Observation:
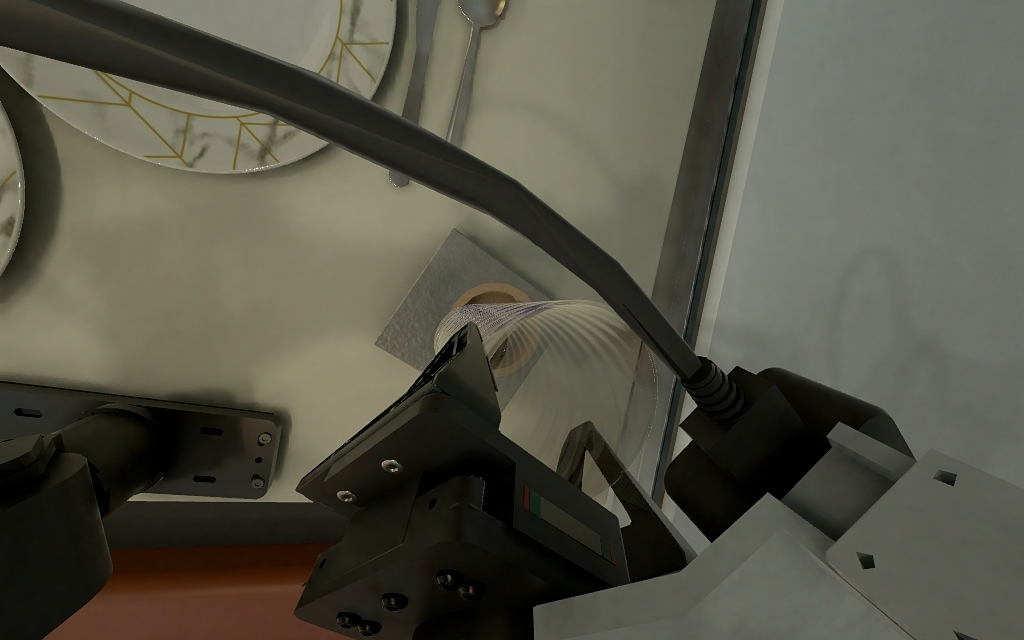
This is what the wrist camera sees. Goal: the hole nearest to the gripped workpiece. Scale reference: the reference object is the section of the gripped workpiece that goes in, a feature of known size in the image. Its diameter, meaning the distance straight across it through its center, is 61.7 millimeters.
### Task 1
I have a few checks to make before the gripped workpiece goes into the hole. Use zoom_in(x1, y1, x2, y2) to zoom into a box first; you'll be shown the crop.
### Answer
zoom_in(350, 210, 620, 480)
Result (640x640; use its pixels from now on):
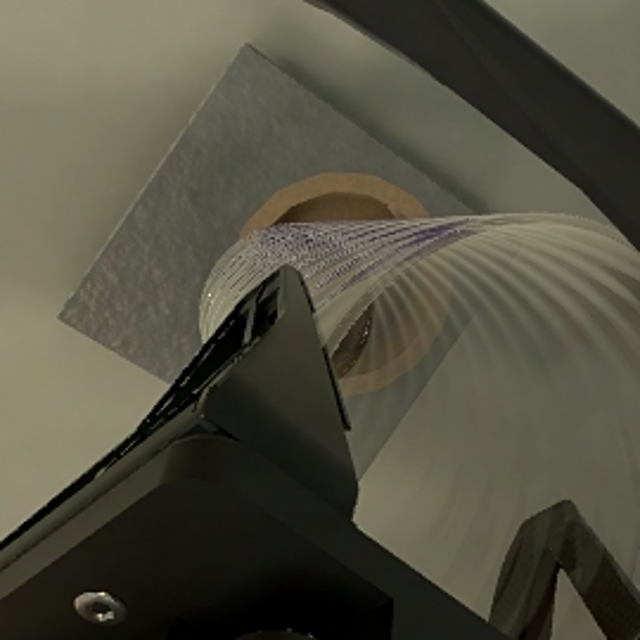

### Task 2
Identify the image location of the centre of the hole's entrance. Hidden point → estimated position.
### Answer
[342, 287]

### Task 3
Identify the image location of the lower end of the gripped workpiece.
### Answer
[288, 312]

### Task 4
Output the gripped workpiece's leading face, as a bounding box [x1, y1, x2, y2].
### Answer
[199, 223, 372, 399]

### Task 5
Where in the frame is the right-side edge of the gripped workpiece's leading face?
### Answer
[372, 305]

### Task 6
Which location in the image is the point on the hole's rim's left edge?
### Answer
[246, 291]

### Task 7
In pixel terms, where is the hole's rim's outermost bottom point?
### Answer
[343, 378]

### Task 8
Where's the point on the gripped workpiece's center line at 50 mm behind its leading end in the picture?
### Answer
[338, 344]

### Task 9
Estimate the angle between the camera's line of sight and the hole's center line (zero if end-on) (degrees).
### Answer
15°

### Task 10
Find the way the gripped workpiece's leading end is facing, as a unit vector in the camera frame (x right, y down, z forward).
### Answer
[-0.37, -0.12, 0.92]

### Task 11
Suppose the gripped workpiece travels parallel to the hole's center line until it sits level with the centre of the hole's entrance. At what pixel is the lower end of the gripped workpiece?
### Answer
[286, 307]

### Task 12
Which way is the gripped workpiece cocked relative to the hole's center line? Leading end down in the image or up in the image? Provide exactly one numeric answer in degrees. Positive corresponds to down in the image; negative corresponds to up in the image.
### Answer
2

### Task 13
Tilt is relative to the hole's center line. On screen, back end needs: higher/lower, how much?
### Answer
Lower, 2°

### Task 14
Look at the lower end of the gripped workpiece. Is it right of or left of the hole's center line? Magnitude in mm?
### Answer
left, 18.8 mm

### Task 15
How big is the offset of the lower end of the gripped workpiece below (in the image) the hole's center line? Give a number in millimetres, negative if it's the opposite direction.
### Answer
6.0

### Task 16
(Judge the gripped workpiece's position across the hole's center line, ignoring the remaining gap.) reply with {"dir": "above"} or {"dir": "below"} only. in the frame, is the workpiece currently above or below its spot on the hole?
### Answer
{"dir": "below"}

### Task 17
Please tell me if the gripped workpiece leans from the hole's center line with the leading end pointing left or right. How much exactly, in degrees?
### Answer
left, 8°

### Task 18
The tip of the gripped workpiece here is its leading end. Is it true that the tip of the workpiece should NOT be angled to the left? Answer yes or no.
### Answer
yes
